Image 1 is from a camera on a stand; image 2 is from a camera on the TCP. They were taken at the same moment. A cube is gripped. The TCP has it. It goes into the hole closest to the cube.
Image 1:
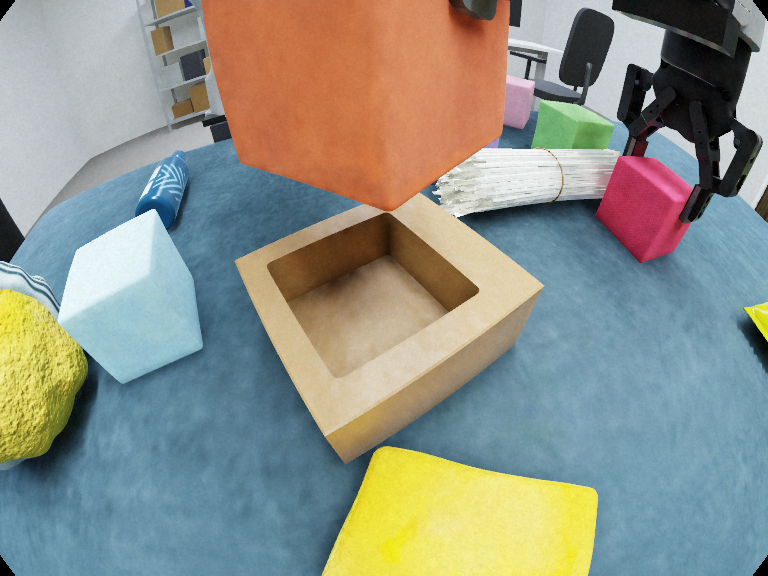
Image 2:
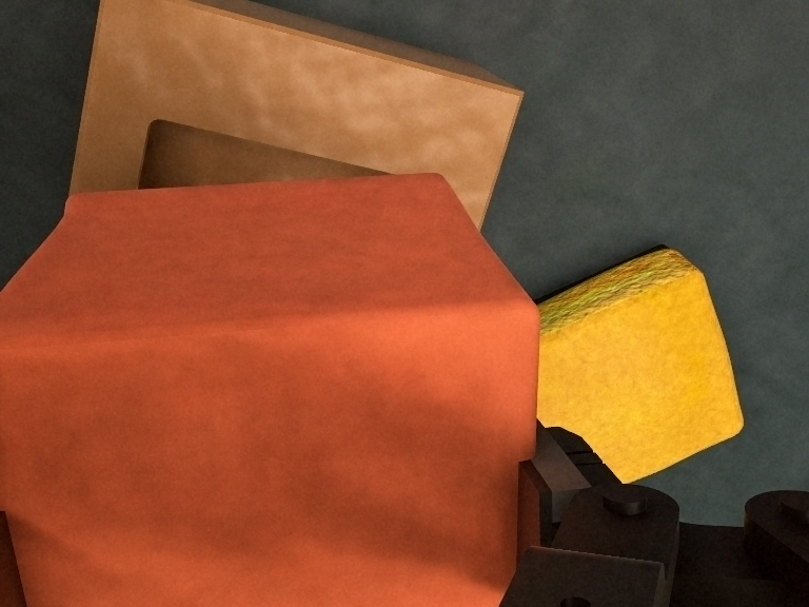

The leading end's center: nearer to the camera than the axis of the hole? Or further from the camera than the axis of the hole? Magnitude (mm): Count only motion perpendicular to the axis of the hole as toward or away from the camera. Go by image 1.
Further, 7 mm

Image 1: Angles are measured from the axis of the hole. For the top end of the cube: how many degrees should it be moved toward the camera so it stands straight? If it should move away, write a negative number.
+3°

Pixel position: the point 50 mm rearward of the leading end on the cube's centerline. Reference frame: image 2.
(276, 486)

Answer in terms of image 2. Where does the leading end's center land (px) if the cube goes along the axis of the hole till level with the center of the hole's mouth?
(260, 252)

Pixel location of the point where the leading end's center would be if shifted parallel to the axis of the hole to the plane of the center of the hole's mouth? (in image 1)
(378, 264)

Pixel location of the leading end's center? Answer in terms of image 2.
(274, 349)

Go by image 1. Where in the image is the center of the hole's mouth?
(366, 276)

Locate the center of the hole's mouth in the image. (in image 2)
(265, 285)

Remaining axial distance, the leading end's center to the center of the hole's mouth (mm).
59 mm

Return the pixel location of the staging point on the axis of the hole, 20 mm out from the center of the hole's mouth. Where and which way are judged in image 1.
(363, 242)

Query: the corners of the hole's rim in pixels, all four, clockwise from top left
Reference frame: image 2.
(147, 116), (436, 184), (364, 427), (97, 386)

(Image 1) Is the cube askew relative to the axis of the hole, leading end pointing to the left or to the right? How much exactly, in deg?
Right, 2°

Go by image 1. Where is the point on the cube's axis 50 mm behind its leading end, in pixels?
(360, 3)

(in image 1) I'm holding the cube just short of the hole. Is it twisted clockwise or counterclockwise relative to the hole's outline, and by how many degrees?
Counterclockwise, 17 degrees.

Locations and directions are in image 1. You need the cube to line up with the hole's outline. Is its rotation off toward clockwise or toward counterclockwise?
It's off toward counterclockwise.

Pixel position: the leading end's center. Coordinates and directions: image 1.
(372, 144)

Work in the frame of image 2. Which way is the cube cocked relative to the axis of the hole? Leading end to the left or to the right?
Right

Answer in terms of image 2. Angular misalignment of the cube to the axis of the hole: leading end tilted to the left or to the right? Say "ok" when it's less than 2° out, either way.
Right
